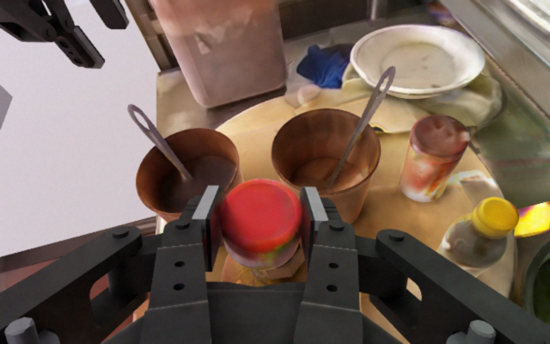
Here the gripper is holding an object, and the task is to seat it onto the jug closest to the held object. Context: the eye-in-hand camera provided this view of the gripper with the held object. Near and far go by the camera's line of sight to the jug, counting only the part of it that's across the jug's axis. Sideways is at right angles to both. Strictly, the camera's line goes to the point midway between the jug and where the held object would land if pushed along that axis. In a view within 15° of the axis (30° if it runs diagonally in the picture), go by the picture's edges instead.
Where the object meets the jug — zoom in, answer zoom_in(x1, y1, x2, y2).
zoom_in(220, 170, 360, 310)
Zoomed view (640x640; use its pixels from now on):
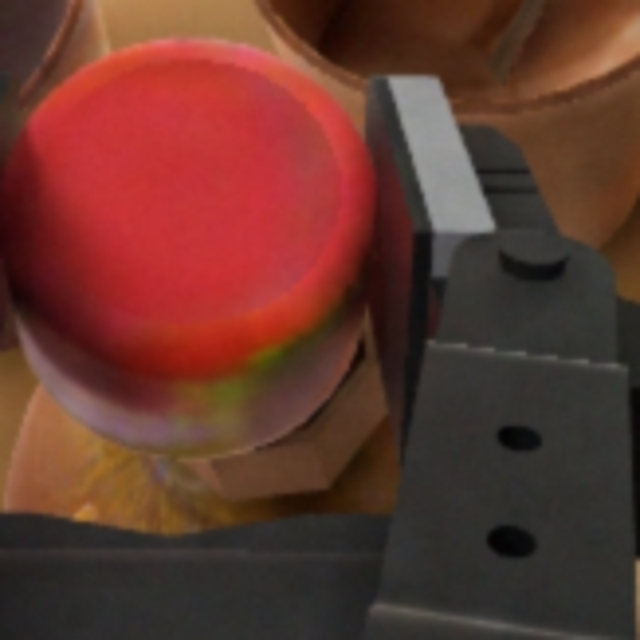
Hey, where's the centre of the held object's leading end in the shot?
(190, 294)
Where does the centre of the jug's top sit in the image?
(250, 327)
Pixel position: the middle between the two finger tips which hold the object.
(190, 186)
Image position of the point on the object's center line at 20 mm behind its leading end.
(190, 194)
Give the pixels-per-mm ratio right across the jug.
8.8
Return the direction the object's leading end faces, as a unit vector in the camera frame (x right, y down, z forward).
[-0.03, 0.61, 0.79]
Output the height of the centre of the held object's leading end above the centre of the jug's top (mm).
18.3 mm
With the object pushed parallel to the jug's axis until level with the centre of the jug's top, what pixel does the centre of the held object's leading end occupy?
(219, 362)
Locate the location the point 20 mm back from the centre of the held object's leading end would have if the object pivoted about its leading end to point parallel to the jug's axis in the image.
(153, 204)
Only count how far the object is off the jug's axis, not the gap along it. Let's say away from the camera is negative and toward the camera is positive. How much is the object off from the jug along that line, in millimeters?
+2.5 mm
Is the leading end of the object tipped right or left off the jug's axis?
left
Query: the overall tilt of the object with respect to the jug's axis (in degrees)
10 degrees
